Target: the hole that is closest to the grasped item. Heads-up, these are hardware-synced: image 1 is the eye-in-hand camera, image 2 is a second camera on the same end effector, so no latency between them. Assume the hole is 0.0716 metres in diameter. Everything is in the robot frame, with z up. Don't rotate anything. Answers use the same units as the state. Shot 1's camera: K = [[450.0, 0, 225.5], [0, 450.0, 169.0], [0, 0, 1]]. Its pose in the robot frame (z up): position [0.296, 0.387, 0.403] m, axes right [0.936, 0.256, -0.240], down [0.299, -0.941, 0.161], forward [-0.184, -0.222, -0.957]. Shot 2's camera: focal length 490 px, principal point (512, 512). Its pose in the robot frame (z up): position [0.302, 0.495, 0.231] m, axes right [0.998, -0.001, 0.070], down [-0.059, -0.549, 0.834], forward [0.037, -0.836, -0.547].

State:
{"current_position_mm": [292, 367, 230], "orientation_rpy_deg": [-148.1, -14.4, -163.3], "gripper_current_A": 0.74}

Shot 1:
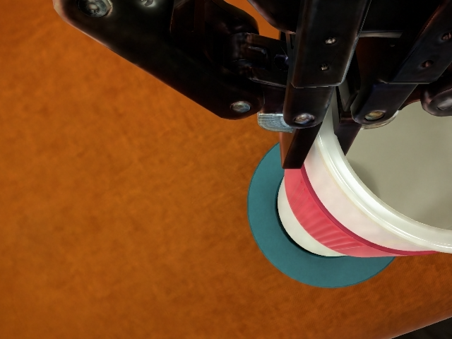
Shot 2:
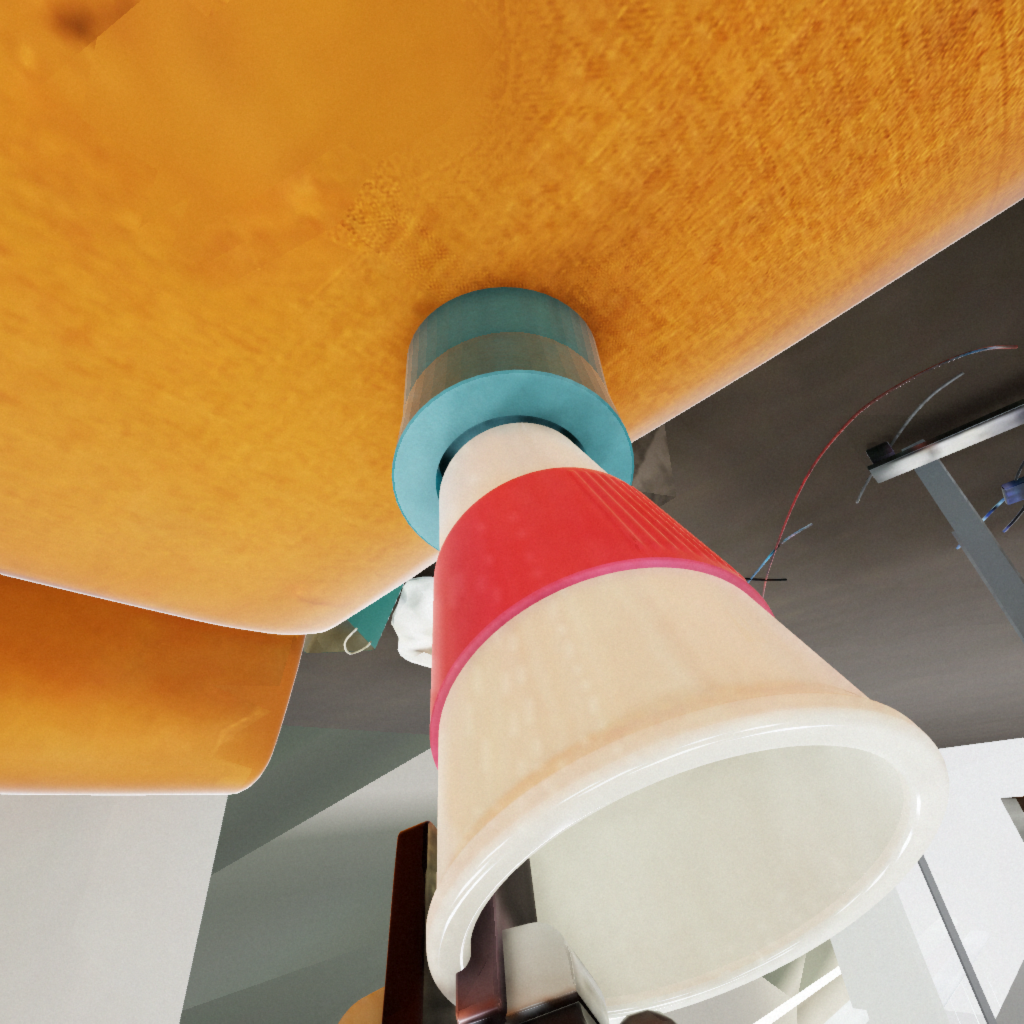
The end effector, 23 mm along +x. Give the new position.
[315, 367, 230]

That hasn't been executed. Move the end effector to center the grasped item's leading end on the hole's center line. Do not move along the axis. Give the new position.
[292, 367, 230]
